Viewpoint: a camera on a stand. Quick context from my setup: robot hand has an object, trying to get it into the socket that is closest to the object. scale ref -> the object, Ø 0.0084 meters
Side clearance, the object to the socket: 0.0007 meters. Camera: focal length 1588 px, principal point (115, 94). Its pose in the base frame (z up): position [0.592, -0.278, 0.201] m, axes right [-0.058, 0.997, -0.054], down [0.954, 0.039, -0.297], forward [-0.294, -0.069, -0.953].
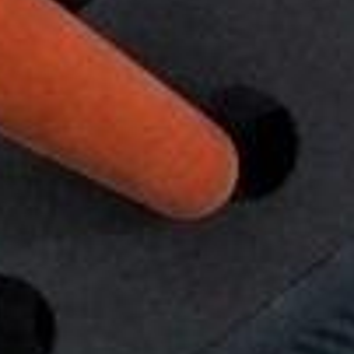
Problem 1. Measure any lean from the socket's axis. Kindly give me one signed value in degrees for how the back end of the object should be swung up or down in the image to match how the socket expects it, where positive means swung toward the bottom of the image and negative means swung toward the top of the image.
+7.3°
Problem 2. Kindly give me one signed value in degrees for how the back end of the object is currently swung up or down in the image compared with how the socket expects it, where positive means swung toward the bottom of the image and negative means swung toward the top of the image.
-7.3°
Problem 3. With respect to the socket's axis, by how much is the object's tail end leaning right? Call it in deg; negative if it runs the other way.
-3.5
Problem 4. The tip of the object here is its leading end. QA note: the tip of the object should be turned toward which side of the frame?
Left
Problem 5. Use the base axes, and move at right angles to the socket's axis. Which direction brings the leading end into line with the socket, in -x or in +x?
-x
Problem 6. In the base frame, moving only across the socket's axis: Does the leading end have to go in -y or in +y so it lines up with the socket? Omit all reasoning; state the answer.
+y
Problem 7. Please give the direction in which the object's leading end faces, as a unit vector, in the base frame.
[-0.09, 0.26, -0.96]
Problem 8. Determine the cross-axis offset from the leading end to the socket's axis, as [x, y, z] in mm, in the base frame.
[-2.2, 3.3, 1.1]
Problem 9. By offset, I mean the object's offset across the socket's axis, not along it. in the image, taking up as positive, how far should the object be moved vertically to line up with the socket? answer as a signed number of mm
+2.2 mm
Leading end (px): (190, 169)
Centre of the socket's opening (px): (238, 144)
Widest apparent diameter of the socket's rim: 118 px
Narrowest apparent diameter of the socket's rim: 115 px
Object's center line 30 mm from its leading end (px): (65, 91)
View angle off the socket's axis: 10.9°
